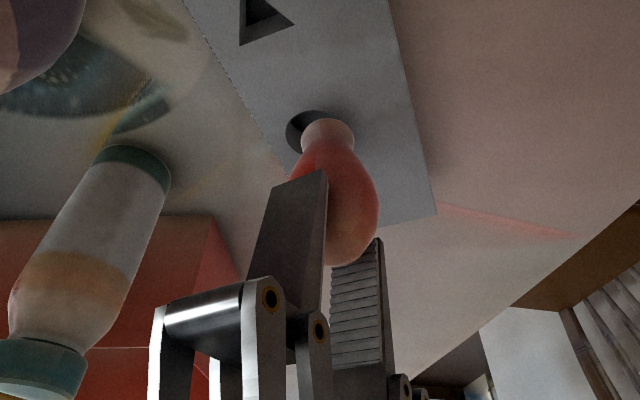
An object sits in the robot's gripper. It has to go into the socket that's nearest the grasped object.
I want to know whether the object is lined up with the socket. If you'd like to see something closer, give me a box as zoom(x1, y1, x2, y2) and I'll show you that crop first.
zoom(150, 100, 400, 350)
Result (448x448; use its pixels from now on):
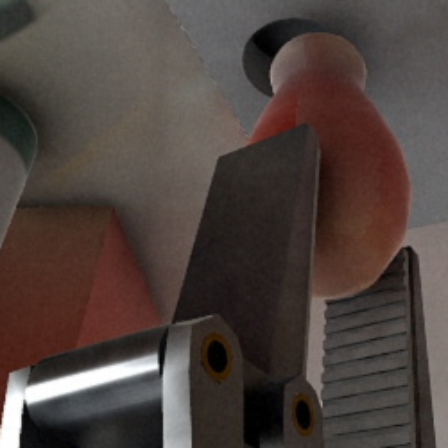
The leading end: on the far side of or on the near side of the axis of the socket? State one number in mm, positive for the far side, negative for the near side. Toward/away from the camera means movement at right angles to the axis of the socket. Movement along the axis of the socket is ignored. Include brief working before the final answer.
Leading end at x=317, y=69, socket at x=294, y=63
Gap along the axis ≈ 10.5 mm
Pushed straight in, it lands at x=317, y=47
Its miss has a component of 15.6 px to the near side
Scale that way ≈ 2.66 px/mm
Offset = 15.6 / 2.66 = 5.9 mm
Final answer: -5.9
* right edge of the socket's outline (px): x=347, y=63
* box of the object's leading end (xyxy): [272, 30, 363, 104]
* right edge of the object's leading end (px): x=364, y=69
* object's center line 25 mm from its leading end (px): x=319, y=127
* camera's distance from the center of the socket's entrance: 21.5 cm
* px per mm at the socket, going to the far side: 2.6
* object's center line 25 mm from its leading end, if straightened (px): x=318, y=127
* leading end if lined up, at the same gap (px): x=294, y=84
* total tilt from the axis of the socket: 1 degree
